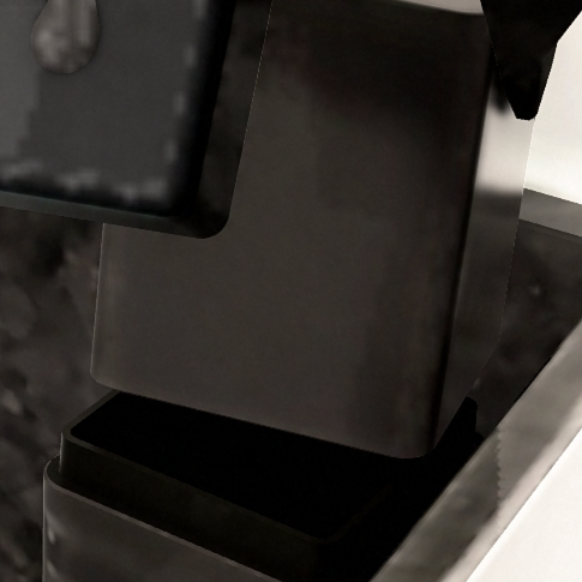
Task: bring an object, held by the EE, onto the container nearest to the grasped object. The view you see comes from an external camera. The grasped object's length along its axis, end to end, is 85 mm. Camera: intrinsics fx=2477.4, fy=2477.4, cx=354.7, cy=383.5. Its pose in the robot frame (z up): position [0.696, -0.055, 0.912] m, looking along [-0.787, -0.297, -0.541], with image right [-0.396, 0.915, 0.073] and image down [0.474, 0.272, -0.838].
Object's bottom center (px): (301, 357)
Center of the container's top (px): (273, 418)
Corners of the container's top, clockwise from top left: (52, 434), (230, 304), (485, 402), (323, 550)
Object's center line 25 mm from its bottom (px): (316, 240)
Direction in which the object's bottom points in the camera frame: [-0.12, 0.90, 0.43]
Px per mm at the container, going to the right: 5.2
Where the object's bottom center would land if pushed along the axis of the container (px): (299, 380)
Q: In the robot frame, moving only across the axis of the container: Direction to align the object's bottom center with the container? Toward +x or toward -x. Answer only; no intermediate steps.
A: +x
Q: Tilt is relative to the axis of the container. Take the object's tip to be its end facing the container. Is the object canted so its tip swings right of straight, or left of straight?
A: Left
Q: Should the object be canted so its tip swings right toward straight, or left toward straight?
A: Right
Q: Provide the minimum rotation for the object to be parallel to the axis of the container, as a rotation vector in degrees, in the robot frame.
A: [0, 8, 0]
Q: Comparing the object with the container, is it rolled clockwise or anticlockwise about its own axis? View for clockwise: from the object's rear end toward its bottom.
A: Anticlockwise
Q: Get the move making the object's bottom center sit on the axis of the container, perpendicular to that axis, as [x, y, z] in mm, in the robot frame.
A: [14.9, 1.2, 0.0]
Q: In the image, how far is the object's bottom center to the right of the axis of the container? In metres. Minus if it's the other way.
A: +0.0046
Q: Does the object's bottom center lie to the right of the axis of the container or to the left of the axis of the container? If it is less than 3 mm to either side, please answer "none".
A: Right
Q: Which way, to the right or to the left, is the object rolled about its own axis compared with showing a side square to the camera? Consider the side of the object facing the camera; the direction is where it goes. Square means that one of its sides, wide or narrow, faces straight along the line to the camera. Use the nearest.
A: Left
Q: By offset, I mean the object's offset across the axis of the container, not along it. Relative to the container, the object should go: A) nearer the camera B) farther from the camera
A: A
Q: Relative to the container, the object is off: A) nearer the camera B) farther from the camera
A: B
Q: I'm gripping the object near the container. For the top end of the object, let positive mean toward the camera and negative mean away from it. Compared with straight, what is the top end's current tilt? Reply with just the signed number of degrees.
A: -7
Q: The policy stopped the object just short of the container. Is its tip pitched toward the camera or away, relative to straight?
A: Its tip is pitched toward the camera.
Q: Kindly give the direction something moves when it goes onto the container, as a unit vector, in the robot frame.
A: [0.00, 0.00, -1.00]
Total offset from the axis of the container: 0.0149 m
